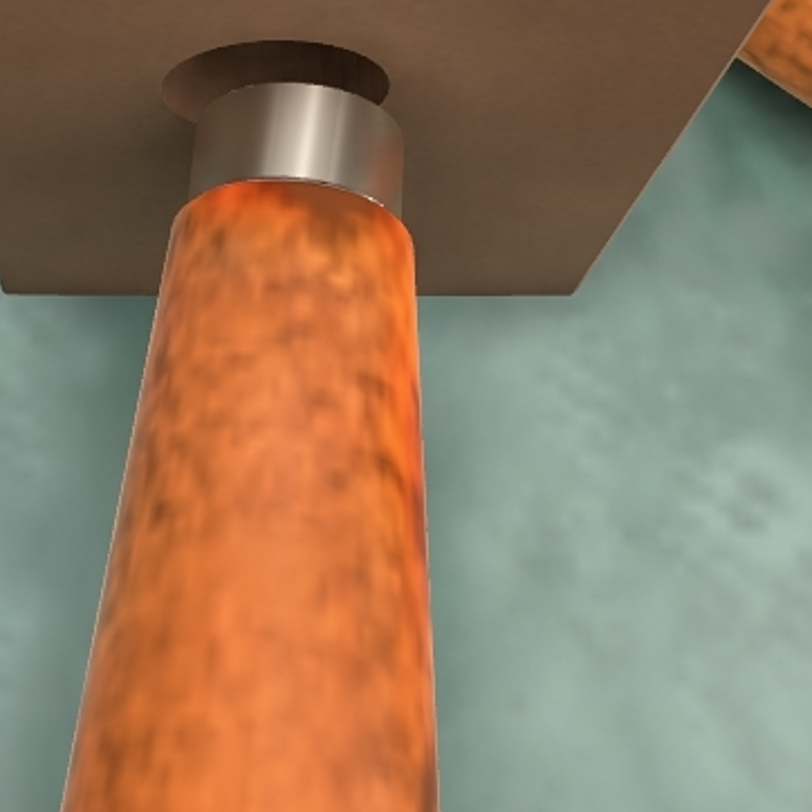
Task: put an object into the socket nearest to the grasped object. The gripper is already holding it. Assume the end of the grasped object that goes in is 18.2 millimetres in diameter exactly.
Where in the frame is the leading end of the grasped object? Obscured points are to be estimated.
(300,120)

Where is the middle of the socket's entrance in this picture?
(274,90)

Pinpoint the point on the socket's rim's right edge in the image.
(390,87)

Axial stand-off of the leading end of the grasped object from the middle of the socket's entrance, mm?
2.8 mm

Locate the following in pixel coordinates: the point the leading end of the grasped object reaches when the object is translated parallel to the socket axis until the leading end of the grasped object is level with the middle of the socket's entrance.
(298,90)

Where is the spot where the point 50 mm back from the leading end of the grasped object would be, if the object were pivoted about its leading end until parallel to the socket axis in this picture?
(325,764)

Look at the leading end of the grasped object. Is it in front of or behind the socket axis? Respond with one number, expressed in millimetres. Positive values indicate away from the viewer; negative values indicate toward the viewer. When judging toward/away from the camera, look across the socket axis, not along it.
0.2

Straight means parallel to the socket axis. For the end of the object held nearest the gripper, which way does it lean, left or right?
left

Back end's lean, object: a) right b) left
b

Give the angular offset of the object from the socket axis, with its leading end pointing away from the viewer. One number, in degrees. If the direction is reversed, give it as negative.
7

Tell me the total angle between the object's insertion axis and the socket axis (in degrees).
9 deg
